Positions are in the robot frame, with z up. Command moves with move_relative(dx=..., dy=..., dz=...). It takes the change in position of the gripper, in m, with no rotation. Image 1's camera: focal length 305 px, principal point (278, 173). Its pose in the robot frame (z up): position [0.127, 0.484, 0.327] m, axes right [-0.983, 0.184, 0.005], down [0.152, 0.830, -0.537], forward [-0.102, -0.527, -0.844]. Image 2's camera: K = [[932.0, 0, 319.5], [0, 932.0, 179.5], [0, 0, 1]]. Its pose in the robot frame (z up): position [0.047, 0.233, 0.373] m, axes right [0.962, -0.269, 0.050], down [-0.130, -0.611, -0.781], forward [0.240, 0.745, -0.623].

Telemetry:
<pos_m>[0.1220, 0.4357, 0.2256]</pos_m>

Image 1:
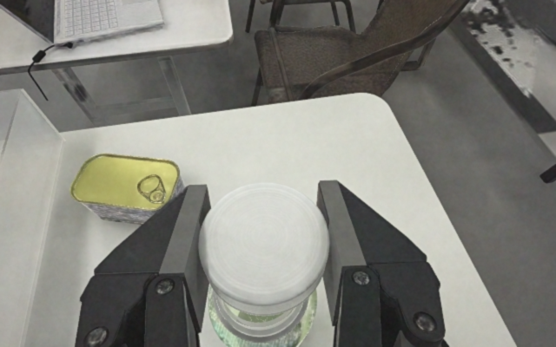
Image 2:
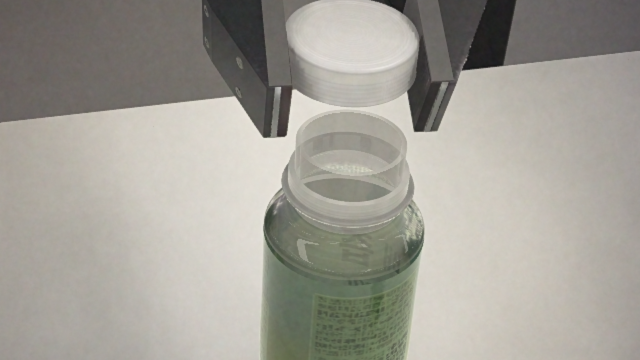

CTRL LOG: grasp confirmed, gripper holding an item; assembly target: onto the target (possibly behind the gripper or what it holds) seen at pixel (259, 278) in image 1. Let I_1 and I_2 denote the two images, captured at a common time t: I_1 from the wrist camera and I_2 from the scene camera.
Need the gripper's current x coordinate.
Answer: 0.1220 m
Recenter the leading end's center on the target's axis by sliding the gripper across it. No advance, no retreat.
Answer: move_relative(dx=0.0035, dy=0.0016, dz=0.0000)
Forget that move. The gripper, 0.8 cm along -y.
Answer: move_relative(dx=0.0000, dy=-0.0080, dz=0.0000)
